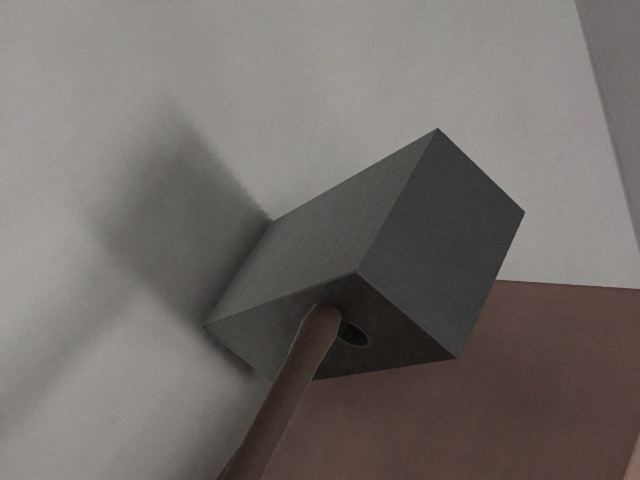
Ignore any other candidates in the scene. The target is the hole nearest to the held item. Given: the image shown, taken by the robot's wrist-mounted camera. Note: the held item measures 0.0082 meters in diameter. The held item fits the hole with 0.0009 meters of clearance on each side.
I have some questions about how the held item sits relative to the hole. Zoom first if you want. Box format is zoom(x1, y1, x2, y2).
zoom(180, 220, 400, 440)
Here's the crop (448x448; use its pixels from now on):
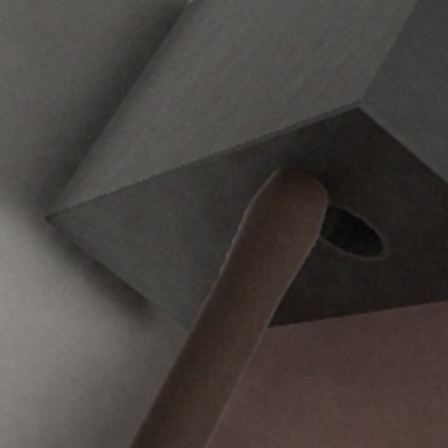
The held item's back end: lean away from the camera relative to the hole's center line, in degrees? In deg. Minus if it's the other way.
-10
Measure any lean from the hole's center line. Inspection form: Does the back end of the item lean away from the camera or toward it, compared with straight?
The back end leans 10° toward the camera.
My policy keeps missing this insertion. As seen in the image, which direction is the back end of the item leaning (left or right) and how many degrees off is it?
Right, 2 degrees
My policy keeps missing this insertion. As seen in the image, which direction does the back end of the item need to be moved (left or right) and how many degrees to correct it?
Left, 2 degrees
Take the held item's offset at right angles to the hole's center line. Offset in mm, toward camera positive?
7.2 mm
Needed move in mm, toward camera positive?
-7.2 mm
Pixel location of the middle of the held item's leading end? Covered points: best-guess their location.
(299, 188)
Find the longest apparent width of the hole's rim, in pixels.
88
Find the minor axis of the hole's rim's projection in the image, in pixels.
36
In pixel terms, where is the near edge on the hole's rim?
(353, 214)
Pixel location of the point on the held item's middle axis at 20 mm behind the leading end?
(225, 334)
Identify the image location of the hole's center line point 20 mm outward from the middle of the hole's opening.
(261, 379)
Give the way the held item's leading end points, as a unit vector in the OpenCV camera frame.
[0.39, -0.68, 0.63]
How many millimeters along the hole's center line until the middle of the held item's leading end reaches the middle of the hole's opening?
1.5 mm
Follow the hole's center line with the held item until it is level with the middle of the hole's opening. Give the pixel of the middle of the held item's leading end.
(305, 178)
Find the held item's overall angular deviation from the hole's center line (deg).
10
